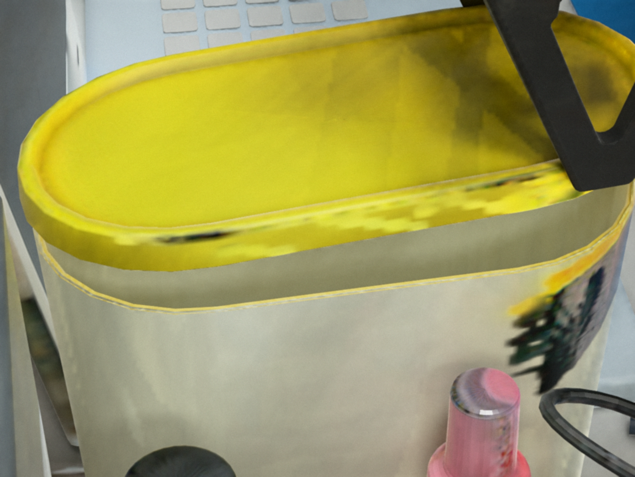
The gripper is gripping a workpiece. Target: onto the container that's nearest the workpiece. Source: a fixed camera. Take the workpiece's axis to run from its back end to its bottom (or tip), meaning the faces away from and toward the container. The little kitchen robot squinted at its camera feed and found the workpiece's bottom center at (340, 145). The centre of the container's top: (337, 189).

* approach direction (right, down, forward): [0.01, 0.77, 0.64]
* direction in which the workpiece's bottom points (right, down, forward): [0.08, 0.81, 0.59]

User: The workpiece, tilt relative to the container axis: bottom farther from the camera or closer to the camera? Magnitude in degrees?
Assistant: 4° closer

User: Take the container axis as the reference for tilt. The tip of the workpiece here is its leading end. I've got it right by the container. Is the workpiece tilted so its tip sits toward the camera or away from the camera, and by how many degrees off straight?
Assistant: Tip toward the camera, 4°
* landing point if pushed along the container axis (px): (340, 191)

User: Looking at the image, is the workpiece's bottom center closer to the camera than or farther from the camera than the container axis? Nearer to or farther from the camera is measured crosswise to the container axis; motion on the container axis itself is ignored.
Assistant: closer

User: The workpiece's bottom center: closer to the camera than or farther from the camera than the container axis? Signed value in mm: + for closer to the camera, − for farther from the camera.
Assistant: 0.9
